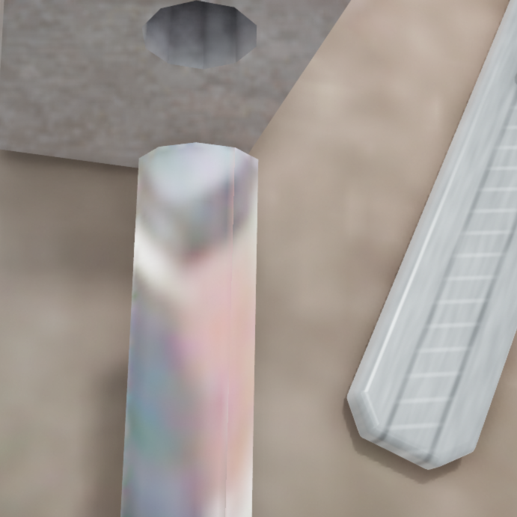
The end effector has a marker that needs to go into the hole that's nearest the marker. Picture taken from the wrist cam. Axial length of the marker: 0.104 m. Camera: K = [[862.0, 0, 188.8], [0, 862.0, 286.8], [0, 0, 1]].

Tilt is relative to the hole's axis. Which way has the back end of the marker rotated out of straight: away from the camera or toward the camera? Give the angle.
Away from the camera, 5°

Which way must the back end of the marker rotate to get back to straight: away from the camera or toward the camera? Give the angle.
Toward the camera, 5°

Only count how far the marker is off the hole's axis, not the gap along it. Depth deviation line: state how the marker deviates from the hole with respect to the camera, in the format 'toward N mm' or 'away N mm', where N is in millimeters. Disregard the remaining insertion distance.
toward 3.3 mm

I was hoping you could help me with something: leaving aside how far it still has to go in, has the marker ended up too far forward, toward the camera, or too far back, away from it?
forward

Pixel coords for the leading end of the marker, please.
(199, 165)

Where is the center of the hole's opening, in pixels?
(199, 37)

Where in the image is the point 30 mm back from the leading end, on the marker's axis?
(190, 422)

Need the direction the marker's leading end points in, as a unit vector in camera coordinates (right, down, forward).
[0.04, -0.97, 0.23]

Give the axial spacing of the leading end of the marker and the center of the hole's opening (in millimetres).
19.9 mm

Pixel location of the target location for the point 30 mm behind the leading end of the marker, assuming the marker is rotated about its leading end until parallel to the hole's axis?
(190, 419)

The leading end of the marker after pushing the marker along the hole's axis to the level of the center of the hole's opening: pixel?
(203, 21)
